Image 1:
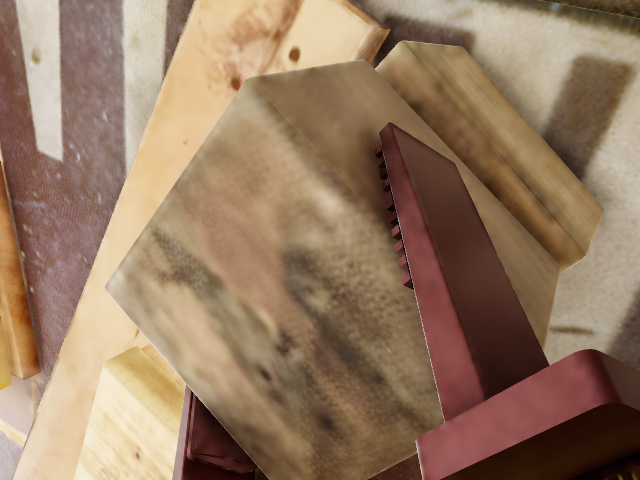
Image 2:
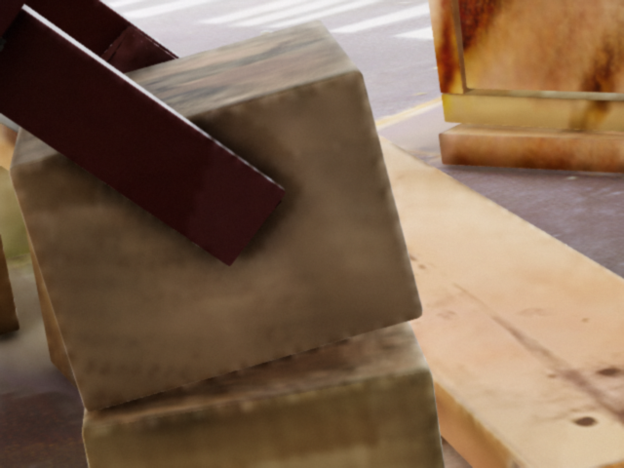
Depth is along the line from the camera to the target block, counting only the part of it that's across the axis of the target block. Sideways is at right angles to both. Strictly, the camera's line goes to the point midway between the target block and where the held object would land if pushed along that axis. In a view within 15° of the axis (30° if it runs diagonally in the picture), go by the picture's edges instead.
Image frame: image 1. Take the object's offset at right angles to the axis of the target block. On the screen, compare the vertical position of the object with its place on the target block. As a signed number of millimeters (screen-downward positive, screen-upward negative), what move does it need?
-0.9 mm
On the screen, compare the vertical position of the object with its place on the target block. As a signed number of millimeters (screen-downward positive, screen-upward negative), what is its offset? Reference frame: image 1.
+0.9 mm
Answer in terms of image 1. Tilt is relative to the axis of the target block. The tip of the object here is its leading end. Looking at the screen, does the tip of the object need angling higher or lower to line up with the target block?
Lower
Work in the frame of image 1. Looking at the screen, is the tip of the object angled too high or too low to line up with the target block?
Too high
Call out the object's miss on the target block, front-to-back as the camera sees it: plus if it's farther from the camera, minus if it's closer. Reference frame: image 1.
+6.4 mm
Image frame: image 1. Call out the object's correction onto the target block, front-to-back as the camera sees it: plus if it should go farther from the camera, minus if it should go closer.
-6.4 mm
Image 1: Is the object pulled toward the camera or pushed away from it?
pushed
